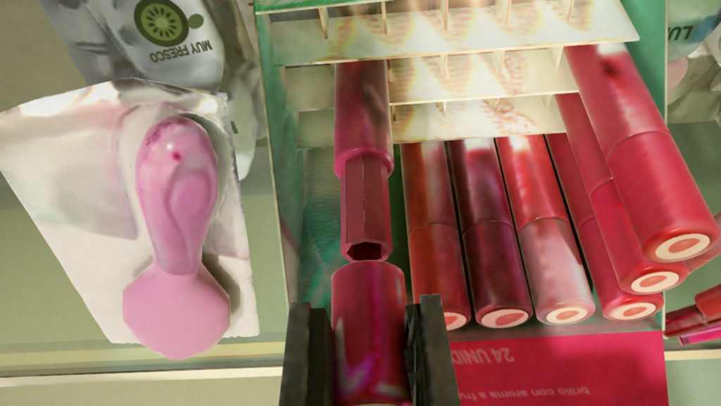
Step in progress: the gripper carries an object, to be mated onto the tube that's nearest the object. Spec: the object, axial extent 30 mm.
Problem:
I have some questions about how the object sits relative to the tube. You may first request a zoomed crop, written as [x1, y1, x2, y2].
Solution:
[230, 126, 510, 406]
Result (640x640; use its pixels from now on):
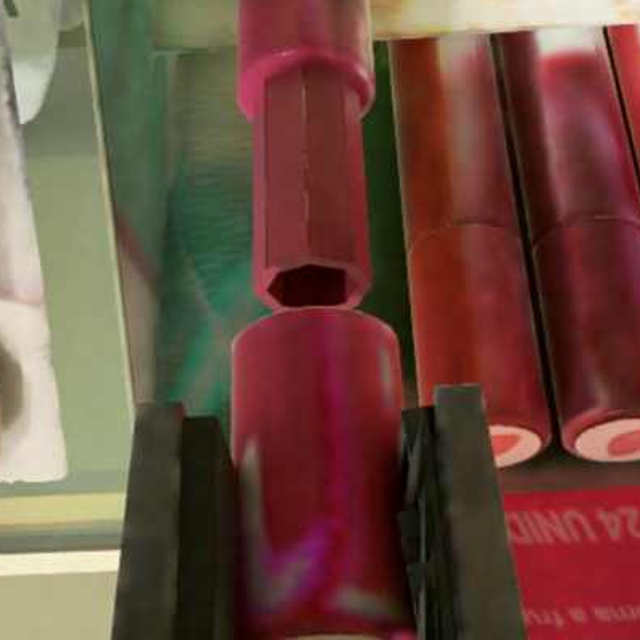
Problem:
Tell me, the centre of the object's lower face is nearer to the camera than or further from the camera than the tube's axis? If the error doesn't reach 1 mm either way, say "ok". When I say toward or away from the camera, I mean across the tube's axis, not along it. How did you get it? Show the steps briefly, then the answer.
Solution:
Leading end at (314, 344), tube at (311, 288)
Gap along the axis ≈ 8.7 mm
Pushed straight on, it lands at (312, 272)
Its miss has a component of 16.4 px nearer to the camera
Scale that way ≈ 4.77 px/mm
Offset = 16.4 / 4.77 = 3.4 mm
Answer: Nearer
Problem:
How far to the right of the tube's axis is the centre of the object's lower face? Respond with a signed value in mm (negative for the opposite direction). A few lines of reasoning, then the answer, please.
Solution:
Leading end at (314, 344), tube at (311, 288)
Gap along the axis ≈ 8.7 mm
Pushed straight on, it lands at (312, 272)
Its miss has a component of 0.9 px to the right
Scale that way ≈ 9.31 px/mm
Offset = 0.9 / 9.31 = 0.1 mm
Answer: +0.1
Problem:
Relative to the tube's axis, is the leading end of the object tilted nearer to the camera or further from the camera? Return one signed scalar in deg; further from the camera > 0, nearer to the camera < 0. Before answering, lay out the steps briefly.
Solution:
If it were straight, the object would be seen about 62° from end-on
It's seen about 63° from end-on
Its tail end leans 63 - 62 = 1° further from the camera, so its leading end points nearer to the camera
Answer: -1
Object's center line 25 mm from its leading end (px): (325, 595)
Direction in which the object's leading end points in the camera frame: [-0.03, -0.81, 0.58]
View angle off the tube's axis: 60 deg
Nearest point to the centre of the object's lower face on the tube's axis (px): (314, 360)
